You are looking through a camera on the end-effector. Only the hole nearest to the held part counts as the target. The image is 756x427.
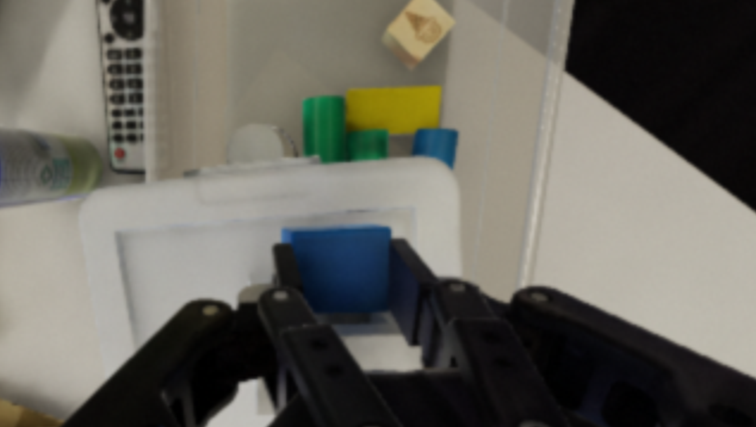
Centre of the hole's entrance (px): (331, 316)
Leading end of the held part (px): (333, 308)
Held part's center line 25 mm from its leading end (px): (334, 240)
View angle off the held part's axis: 75°
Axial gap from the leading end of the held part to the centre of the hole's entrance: 2.7 mm
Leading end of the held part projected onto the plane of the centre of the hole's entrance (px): (333, 315)
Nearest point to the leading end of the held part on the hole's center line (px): (332, 309)
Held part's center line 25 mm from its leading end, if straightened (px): (335, 240)
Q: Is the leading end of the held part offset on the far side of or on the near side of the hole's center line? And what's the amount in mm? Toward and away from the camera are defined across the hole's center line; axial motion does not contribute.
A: Unclear from this view: somewhere between 5.0 mm to the near side and 8.0 mm to the far side. A closer look or another angle would help.
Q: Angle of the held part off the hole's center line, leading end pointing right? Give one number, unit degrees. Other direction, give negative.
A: 1
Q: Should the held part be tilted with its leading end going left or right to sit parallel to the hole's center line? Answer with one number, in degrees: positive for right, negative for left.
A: -1
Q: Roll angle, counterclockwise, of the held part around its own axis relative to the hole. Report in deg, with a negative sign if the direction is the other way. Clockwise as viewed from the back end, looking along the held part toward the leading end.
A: 0
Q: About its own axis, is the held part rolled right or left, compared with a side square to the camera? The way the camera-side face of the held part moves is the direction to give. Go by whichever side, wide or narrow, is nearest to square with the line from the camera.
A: Right
